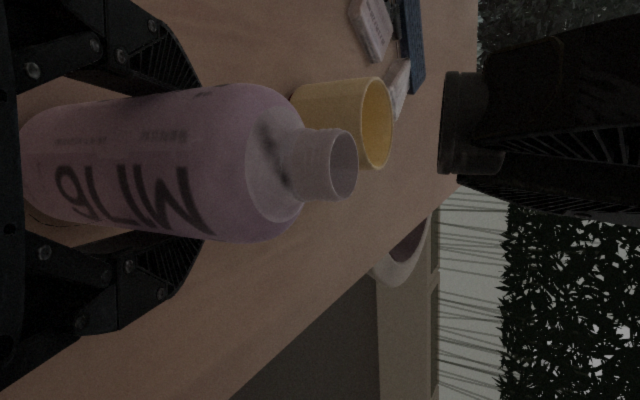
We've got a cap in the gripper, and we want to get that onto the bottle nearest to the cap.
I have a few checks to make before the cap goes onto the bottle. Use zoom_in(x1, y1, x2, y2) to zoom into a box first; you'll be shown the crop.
zoom_in(250, 10, 490, 250)
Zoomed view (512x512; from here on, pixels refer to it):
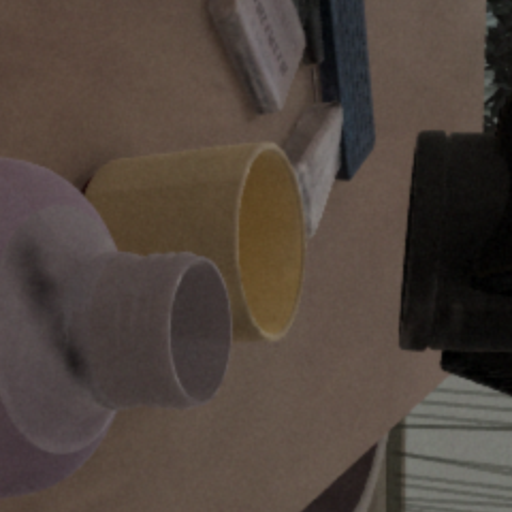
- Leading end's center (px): (407, 243)
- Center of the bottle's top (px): (202, 331)
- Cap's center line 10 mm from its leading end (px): (481, 245)
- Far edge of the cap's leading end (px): (404, 246)
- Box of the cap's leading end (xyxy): [398, 130, 418, 350]
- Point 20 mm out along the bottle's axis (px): (323, 333)
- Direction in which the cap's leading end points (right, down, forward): [-0.96, -0.08, 0.26]
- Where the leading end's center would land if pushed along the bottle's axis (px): (212, 251)
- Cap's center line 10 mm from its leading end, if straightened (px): (481, 240)
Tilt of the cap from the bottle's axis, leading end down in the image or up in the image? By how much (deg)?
Up, 3°
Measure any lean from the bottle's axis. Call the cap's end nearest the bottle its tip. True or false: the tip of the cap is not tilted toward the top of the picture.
False
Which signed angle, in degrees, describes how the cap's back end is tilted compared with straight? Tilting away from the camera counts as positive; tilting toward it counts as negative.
+14°
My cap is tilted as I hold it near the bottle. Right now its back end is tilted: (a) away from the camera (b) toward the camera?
a
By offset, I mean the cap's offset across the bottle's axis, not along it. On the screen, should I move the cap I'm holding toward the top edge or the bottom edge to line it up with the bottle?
bottom
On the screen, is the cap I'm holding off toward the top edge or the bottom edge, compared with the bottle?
top
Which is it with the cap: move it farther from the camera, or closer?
Move it closer to the camera, 3.9 mm.
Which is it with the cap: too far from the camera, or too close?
Too far from the camera, 3.9 mm.
